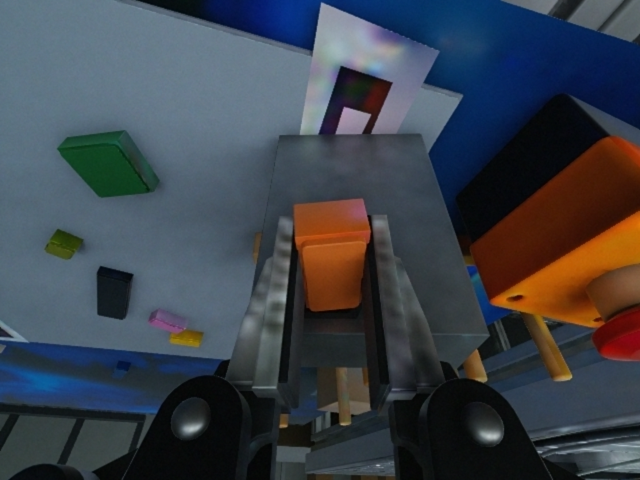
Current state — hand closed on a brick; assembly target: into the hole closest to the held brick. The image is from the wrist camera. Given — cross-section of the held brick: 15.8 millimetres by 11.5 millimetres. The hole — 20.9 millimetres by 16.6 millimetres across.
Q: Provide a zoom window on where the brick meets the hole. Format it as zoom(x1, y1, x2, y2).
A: zoom(240, 190, 450, 400)
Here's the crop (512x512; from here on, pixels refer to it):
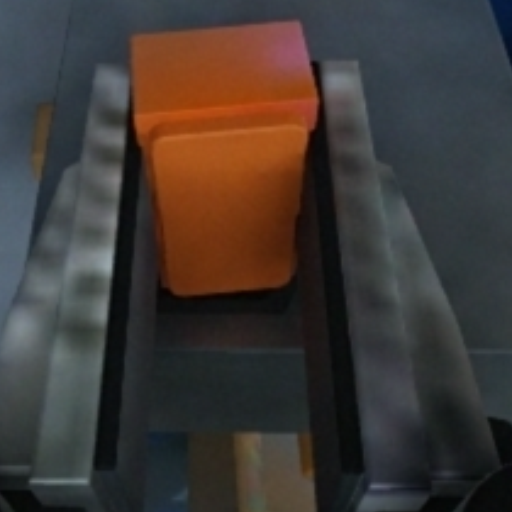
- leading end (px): (225, 252)
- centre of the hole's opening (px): (194, 239)
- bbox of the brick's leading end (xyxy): [157, 206, 294, 301]
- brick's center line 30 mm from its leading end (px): (221, 87)
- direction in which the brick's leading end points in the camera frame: [0.04, 0.63, 0.78]
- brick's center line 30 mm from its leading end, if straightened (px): (227, 84)
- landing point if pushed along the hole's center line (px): (224, 269)
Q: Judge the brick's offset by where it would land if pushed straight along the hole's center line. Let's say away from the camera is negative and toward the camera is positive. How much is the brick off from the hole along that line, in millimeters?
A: +4 mm
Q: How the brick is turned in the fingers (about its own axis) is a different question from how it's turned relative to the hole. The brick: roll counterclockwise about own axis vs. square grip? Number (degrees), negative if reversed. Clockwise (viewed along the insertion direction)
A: 6.1
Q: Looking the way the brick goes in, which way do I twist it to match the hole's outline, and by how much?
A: Clockwise, 5.9°
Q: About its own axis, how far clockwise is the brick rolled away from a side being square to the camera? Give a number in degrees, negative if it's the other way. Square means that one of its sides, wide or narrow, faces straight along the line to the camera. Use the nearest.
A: -5.3
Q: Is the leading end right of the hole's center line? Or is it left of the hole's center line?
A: right
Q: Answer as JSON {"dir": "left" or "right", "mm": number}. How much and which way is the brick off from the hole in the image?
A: {"dir": "right", "mm": 4}
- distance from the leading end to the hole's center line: 6 mm
